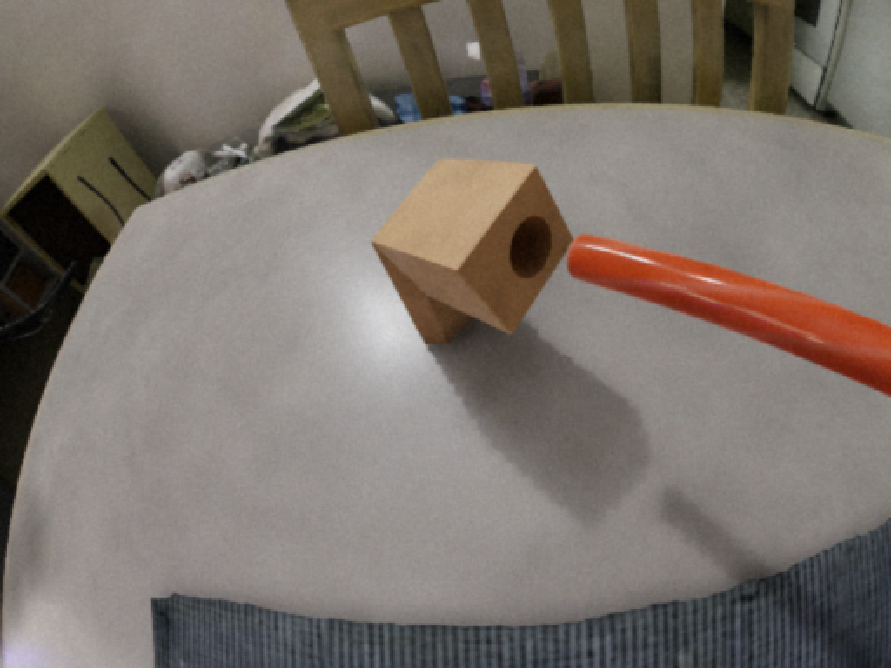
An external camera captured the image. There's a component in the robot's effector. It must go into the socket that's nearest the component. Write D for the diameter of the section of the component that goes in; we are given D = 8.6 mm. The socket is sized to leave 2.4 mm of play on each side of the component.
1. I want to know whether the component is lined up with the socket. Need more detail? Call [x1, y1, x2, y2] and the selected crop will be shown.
[480, 100, 730, 350]
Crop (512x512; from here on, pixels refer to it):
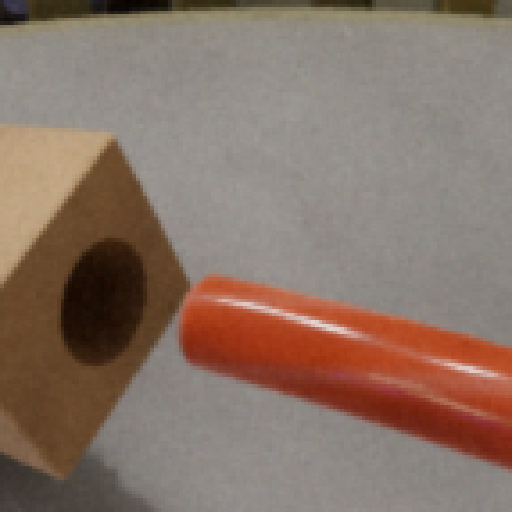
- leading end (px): [203, 320]
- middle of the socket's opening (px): [106, 303]
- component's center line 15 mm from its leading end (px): [354, 361]
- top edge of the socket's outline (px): [121, 239]
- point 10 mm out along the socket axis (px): [187, 325]
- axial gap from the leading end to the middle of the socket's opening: 12.9 mm
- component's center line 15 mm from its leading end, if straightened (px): [354, 365]
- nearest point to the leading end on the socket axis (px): [212, 332]
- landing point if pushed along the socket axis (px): [95, 291]

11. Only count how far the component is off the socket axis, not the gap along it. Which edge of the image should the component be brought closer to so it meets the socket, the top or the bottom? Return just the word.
bottom

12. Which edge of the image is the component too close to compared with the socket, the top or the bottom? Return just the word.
top

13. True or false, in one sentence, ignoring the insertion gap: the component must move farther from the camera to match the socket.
True, it must move farther from the camera.

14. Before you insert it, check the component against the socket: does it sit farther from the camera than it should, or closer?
Closer

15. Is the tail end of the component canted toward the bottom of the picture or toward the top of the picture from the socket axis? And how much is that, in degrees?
1° up

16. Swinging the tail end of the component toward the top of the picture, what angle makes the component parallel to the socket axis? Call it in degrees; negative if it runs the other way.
-1
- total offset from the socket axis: 2.2 mm
